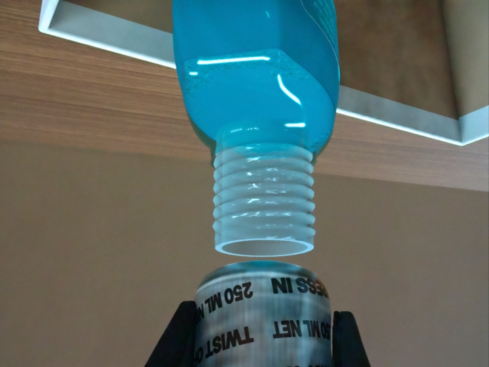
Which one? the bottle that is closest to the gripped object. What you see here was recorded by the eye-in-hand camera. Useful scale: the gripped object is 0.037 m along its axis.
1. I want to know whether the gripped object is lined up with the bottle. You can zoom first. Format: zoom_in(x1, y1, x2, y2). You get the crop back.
zoom_in(130, 147, 350, 367)
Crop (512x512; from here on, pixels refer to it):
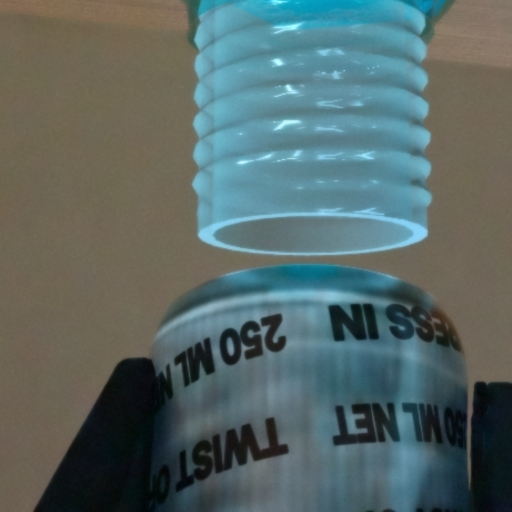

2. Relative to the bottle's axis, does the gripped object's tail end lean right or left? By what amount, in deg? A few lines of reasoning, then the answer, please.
Leading end at (306, 323)
10 mm back along its center line: (306, 415)
If it were straight, that would be at (307, 420)
The difference has a component of 0.6 px left
At about 9.71 px/mm, that's 0.6 / 9.71 = 0.1 mm
Its tail end leans asin(0.1 / 10) = 1° that way, so its leading end points right
So: left, 1°

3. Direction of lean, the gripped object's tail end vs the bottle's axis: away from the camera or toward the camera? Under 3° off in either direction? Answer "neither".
toward

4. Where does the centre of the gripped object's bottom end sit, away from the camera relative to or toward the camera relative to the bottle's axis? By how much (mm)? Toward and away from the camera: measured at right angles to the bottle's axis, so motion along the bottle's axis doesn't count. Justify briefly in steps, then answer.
Leading end at (306, 323), bottle at (312, 235)
Gap along the axis ≈ 8.0 mm
Pushed straight on, it lands at (305, 248)
Its miss has a component of 12.7 px away from the camera
Scale that way ≈ 1.71 px/mm
Offset = 12.7 / 1.71 = 7.4 mm
So: away, 7.4 mm

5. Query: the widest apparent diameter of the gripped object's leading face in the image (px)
293 px

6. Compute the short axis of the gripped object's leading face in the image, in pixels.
116 px
